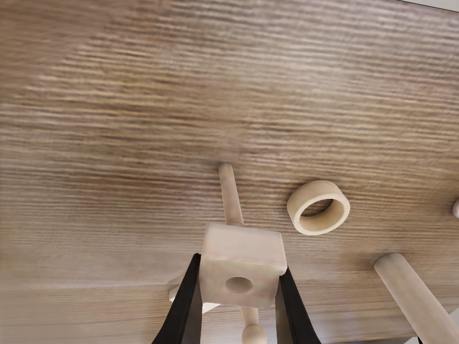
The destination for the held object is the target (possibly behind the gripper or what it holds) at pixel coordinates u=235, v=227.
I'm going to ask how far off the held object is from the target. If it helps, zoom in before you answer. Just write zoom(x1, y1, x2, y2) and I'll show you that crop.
zoom(170, 180, 280, 290)
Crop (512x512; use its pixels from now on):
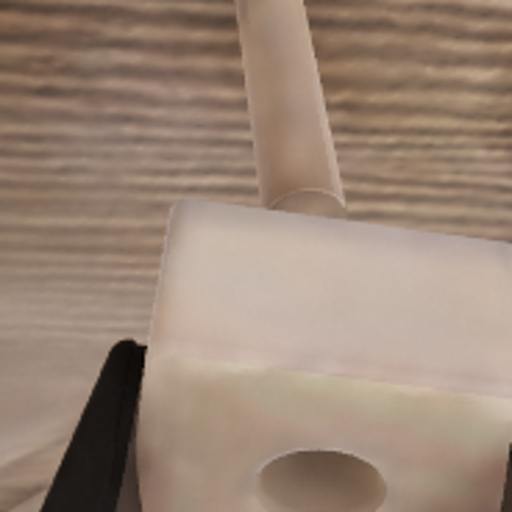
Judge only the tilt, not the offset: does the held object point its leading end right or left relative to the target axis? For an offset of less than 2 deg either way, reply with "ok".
Right
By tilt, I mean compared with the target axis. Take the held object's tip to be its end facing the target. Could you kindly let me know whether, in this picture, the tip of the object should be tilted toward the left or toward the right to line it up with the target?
The tip should be tilted toward the left.
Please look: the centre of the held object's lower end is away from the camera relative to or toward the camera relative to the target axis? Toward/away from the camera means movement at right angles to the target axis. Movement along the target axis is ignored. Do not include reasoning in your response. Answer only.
Toward
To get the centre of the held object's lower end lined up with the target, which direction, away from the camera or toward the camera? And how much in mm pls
2.1 mm away
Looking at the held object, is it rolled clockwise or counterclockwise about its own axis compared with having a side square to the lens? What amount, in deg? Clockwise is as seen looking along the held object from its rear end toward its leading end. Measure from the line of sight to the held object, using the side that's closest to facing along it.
9 deg clockwise
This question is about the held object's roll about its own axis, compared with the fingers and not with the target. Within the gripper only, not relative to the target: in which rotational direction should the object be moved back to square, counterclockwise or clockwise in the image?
Counterclockwise
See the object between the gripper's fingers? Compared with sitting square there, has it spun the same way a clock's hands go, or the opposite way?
It has spun the same way as a clock's hands, by 10°.
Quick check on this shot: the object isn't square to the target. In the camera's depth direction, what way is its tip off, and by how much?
Away from the camera, 4°
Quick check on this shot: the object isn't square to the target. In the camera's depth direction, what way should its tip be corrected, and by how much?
Toward the camera, 4°
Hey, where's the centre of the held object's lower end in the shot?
x=322, y=329
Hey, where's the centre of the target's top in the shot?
x=306, y=220
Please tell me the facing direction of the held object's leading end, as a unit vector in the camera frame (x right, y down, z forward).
[0.04, -0.54, 0.84]
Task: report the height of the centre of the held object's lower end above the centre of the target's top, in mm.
14.7
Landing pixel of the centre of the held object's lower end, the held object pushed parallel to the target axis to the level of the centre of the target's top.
x=302, y=207
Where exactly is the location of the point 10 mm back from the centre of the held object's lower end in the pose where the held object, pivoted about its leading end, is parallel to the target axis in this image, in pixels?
x=339, y=429
